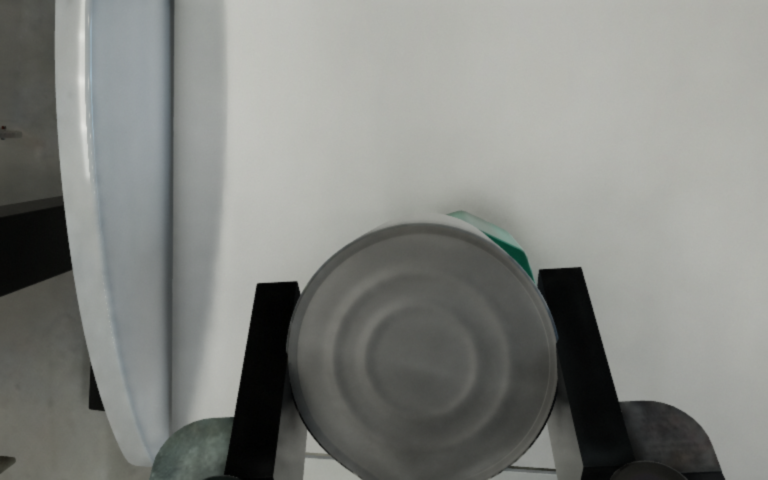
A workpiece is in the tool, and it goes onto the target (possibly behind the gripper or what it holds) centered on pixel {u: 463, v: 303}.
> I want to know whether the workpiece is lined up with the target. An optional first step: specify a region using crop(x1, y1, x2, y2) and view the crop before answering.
crop(220, 110, 590, 480)
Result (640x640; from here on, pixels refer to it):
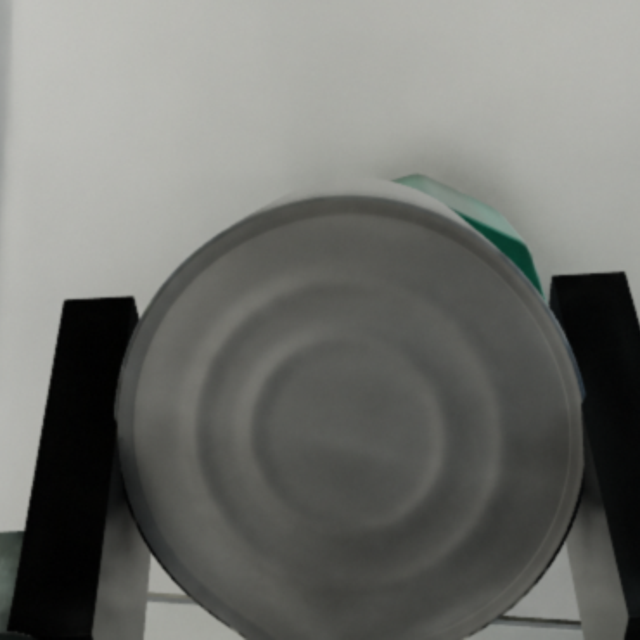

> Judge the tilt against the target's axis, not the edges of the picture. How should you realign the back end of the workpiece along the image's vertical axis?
Tilt it down

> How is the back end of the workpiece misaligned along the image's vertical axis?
Tilted up

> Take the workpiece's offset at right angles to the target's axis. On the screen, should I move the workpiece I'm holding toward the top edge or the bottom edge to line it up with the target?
bottom

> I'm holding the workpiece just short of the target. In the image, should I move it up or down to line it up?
down

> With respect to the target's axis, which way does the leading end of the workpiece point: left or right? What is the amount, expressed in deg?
Right, 1°

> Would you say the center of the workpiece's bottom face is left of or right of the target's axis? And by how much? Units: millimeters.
Left, 10 mm

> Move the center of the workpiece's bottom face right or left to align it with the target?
Right
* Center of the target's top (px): (421, 335)
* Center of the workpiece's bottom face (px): (356, 331)
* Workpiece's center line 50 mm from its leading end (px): (349, 407)
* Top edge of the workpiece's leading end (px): (357, 177)
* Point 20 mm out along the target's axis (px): (429, 369)
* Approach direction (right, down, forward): [0.06, -0.14, 0.99]
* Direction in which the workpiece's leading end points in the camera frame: [0.07, -0.07, 1.00]
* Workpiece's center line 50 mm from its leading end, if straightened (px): (356, 444)
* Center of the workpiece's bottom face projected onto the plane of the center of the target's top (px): (356, 308)
